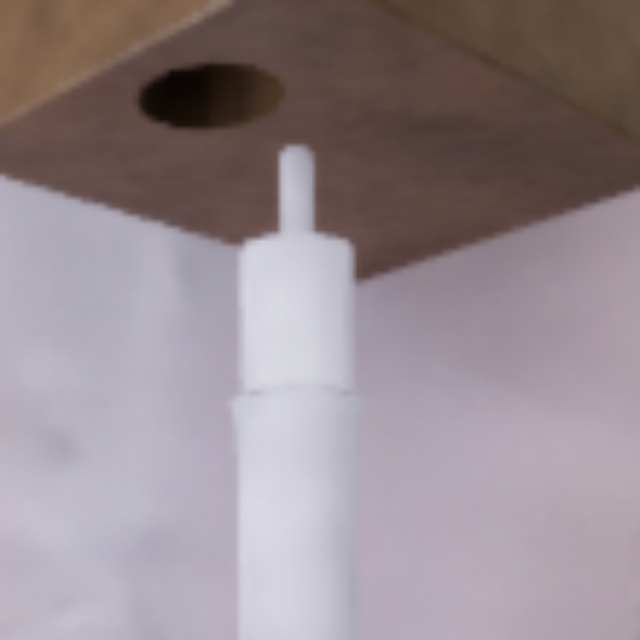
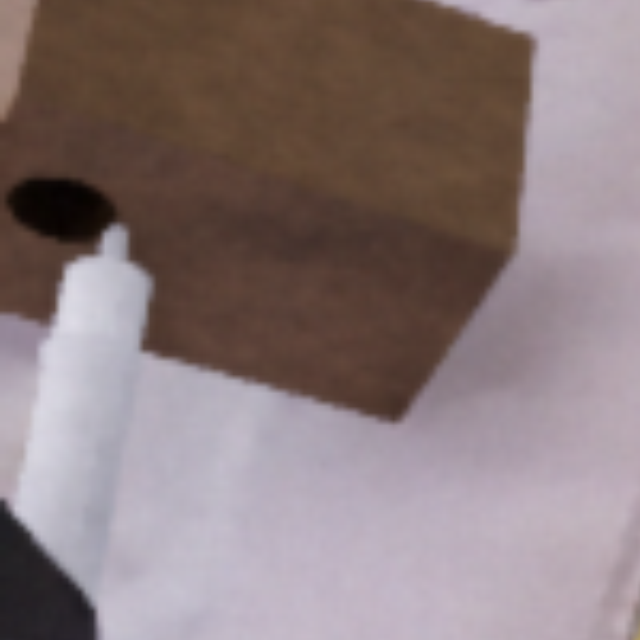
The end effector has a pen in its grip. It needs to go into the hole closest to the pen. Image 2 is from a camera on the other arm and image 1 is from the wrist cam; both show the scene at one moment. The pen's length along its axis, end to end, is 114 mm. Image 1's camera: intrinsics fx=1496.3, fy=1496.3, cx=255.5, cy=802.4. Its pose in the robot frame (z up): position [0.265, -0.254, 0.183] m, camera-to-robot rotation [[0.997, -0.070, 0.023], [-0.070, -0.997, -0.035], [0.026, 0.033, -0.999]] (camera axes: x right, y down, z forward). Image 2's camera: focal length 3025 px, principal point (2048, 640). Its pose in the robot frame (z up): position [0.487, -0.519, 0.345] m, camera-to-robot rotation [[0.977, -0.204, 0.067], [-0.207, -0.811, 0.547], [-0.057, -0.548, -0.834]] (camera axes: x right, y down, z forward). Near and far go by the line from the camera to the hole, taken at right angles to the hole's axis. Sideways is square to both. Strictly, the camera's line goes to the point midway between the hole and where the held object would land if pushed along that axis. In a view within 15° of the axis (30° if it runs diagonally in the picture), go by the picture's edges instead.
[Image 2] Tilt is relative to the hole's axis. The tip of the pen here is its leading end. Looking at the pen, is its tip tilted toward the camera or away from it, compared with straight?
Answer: toward

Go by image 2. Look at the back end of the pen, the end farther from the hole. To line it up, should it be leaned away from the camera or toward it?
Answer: Toward it

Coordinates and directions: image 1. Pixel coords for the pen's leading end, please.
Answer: (295, 145)

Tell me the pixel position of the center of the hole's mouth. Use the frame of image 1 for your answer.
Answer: (211, 98)

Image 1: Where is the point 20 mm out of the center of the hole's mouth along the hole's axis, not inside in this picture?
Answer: (228, 339)

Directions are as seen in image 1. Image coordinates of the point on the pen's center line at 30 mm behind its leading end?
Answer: (298, 505)

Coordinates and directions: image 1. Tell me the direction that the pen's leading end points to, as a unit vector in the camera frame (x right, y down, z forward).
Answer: [-0.01, -0.99, -0.12]

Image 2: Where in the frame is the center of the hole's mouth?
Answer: (62, 209)

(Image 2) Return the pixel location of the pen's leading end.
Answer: (118, 227)

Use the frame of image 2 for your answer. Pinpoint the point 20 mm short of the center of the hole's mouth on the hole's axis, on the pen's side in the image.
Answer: (39, 323)

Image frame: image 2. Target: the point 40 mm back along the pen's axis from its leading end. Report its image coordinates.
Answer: (70, 481)

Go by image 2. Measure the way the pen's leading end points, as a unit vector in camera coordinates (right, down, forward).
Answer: [-0.15, -0.86, 0.48]

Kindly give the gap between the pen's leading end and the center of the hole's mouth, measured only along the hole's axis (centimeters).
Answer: 0.37 cm

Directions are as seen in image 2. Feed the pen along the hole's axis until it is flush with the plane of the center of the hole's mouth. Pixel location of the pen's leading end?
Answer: (122, 206)

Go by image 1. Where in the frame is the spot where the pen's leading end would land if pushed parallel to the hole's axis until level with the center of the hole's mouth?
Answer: (292, 100)
